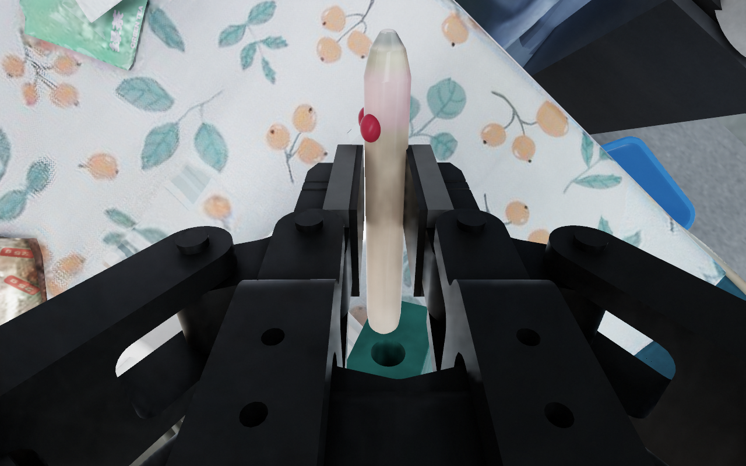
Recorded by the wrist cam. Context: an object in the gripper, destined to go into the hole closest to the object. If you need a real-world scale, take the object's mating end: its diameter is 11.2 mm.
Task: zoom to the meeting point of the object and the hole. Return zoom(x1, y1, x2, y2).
zoom(280, 200, 480, 400)
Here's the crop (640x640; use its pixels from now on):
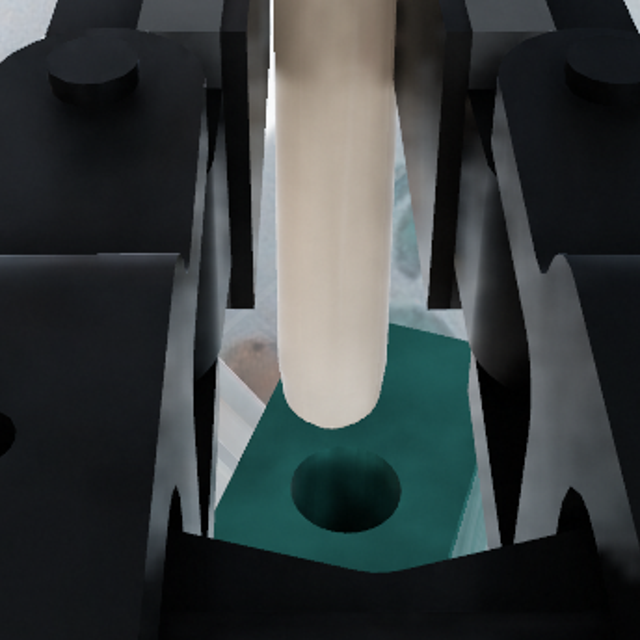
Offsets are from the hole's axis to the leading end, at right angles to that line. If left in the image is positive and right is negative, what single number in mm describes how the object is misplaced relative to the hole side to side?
+2 mm
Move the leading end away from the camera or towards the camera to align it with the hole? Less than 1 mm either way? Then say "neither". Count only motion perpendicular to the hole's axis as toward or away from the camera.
away
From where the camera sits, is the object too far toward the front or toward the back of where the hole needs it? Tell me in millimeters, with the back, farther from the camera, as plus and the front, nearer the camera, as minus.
-2 mm
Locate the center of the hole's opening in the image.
[345, 488]
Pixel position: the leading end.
[331, 411]
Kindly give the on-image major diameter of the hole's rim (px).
111 px
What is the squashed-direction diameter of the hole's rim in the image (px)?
86 px
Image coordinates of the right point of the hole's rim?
[401, 490]
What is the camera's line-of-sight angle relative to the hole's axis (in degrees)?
41 degrees
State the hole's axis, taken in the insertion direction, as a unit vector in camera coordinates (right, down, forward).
[-0.01, 0.84, 0.54]
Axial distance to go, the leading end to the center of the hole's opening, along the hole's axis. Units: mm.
14 mm
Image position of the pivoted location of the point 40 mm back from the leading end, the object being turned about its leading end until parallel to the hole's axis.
[340, 94]
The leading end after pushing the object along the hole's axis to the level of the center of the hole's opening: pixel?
[329, 498]
